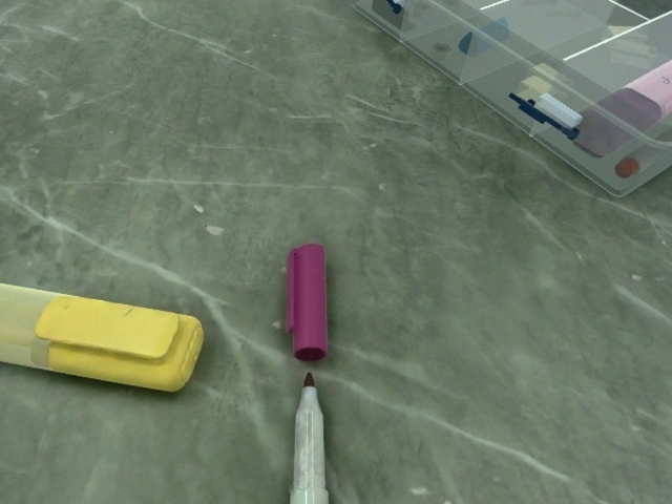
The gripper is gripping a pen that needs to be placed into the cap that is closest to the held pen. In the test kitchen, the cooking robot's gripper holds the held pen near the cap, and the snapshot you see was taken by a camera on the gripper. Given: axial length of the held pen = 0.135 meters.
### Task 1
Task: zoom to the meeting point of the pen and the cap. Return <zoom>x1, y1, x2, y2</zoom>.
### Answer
<zoom>240, 320, 390, 470</zoom>
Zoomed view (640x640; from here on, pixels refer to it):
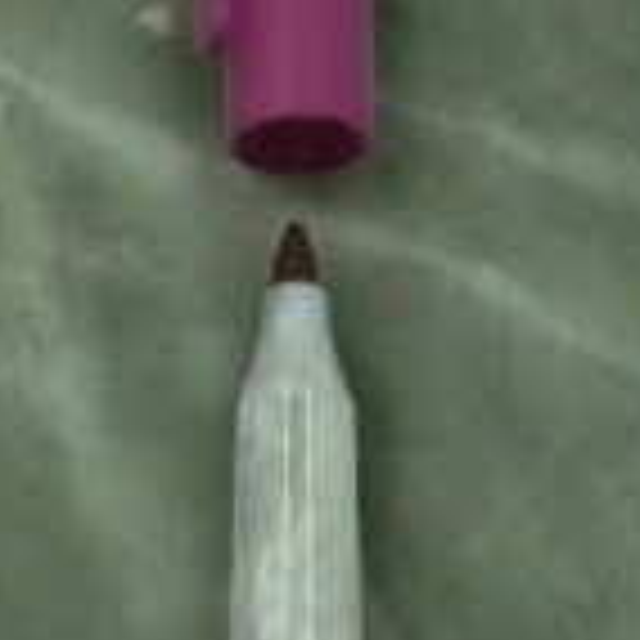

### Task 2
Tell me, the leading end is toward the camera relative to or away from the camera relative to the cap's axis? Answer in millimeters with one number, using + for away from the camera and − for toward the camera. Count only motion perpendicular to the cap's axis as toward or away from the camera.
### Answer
2

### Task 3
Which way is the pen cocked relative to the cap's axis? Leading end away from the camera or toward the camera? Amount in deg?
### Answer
away, 3 degrees

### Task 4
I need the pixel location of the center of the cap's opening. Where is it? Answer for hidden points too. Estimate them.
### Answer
[300, 146]

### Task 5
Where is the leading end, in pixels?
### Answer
[295, 224]

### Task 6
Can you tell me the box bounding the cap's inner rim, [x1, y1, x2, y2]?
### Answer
[236, 117, 362, 173]

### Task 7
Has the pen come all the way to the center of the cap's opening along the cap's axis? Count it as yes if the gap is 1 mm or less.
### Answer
no

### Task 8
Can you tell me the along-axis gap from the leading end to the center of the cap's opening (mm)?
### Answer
5 mm

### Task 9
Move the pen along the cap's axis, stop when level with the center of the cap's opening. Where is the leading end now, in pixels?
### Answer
[294, 155]

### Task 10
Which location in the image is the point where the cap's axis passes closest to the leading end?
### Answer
[301, 215]
